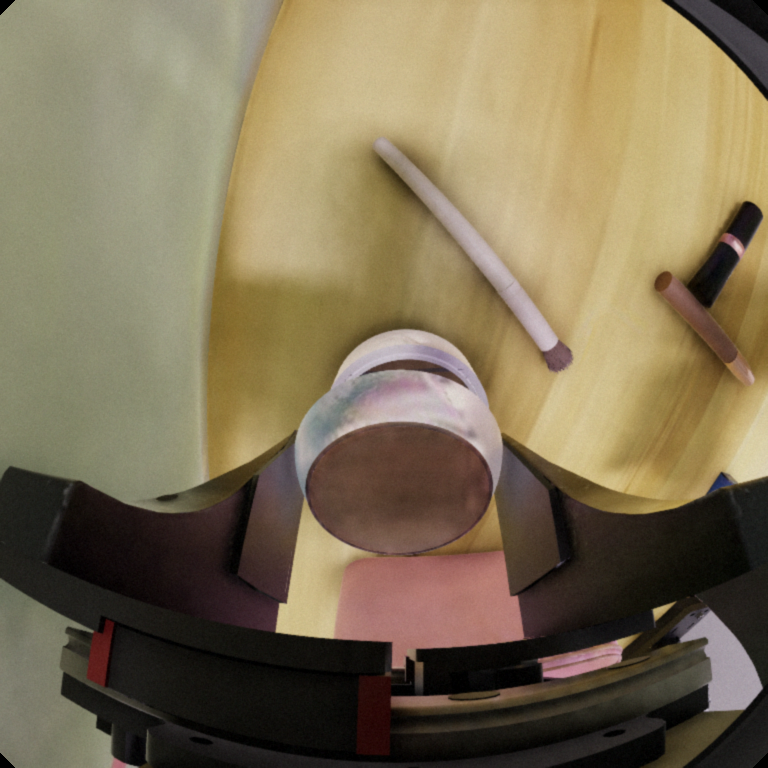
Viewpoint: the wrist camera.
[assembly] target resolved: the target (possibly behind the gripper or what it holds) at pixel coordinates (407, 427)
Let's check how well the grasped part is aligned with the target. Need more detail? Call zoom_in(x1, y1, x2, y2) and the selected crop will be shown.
zoom_in(200, 210, 560, 570)
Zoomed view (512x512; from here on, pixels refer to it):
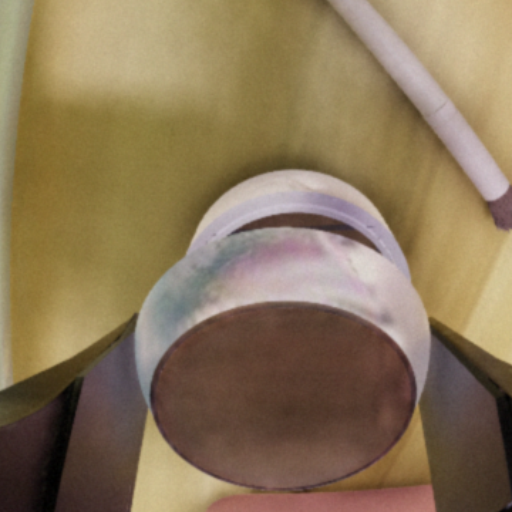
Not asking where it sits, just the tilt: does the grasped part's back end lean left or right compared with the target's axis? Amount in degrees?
0 deg
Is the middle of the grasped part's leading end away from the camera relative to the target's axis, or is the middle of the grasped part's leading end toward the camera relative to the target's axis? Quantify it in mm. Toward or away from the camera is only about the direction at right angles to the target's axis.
Toward, 5.0 mm
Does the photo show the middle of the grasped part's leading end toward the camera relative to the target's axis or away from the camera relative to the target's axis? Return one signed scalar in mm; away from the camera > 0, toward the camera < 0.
-5.0
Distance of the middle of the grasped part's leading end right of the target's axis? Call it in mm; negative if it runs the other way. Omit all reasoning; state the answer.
-4.0
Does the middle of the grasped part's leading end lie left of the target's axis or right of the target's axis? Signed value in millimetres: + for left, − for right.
4.0
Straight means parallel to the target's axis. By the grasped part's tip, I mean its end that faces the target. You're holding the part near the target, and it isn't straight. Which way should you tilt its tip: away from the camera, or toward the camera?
away
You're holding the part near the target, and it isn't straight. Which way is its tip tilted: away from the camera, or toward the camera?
toward
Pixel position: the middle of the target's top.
[295, 310]
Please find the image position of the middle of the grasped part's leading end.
[282, 363]
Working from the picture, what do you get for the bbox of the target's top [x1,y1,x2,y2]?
[185, 206, 402, 393]
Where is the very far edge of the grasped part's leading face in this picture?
[286, 458]
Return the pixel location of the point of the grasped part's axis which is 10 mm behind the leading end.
[283, 390]
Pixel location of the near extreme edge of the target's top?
[292, 205]
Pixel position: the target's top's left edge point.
[186, 312]
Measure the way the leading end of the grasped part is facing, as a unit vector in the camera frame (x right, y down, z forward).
[0.02, -0.47, 0.88]
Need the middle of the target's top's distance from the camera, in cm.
16.4 cm
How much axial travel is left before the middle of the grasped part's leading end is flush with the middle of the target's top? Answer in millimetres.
34.1 mm
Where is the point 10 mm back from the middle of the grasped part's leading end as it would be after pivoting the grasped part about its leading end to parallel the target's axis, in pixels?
[282, 388]
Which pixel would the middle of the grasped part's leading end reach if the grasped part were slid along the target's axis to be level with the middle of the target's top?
[281, 296]
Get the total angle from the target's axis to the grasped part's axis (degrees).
3 deg
